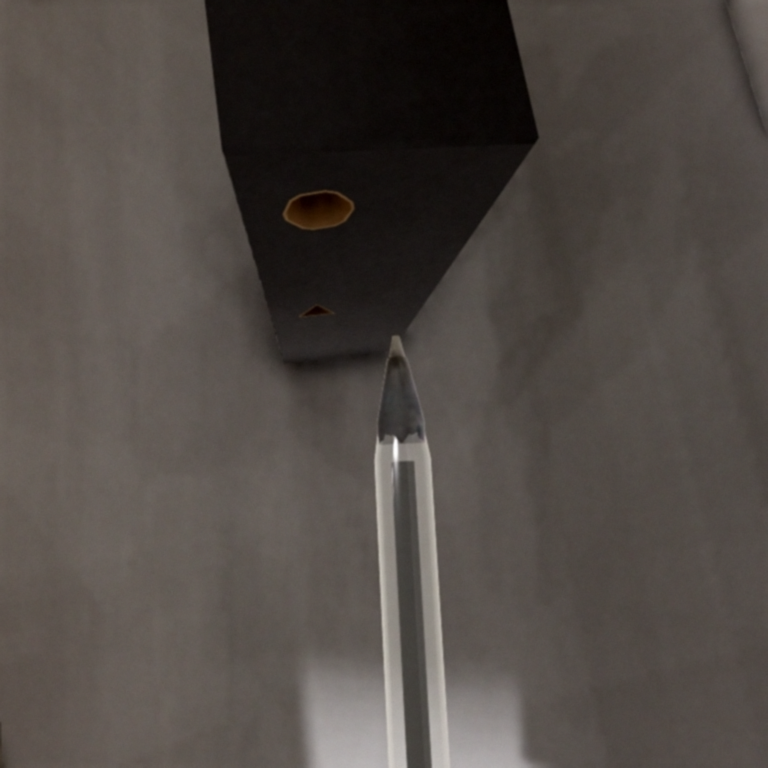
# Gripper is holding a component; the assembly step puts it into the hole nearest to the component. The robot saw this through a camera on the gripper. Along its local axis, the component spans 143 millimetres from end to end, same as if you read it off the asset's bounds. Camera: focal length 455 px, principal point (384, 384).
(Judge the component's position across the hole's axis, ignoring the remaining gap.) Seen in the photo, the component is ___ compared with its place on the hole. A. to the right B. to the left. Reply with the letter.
A
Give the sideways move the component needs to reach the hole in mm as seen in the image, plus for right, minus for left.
-8 mm
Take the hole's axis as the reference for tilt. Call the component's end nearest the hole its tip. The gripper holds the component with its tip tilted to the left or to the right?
The tip is tilted to the right.
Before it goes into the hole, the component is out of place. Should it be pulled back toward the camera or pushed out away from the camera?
Pulled back
